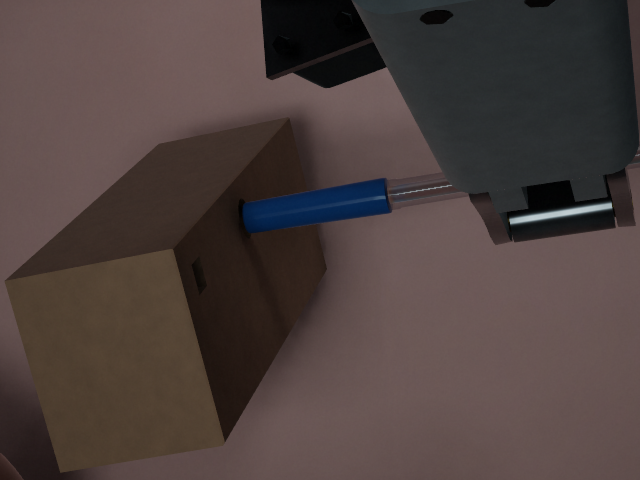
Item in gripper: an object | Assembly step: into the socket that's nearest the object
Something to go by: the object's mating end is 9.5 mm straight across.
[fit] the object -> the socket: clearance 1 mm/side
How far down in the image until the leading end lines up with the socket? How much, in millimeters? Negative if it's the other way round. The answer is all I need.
0
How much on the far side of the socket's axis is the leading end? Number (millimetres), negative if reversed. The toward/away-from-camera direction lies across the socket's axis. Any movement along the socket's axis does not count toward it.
-7
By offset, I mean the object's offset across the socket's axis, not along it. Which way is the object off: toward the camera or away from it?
Toward the camera, 7 mm.
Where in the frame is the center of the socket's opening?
(245, 218)
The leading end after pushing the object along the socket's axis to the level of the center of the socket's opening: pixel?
(238, 219)
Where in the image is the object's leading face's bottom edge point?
(248, 234)
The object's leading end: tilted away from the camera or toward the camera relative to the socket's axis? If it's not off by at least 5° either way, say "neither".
neither
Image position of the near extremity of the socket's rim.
(239, 219)
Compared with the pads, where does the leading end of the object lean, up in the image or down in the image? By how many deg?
Up, 0.1°
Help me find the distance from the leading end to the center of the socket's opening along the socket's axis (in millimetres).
2 mm
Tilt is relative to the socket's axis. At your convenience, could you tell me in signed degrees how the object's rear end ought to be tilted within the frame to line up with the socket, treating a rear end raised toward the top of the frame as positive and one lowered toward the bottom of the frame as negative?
+1.7°
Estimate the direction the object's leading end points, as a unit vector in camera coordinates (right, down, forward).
[-0.96, 0.15, 0.22]
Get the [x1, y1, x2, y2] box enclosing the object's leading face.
[241, 202, 250, 234]
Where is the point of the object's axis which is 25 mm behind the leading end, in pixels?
(332, 204)
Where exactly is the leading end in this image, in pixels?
(245, 218)
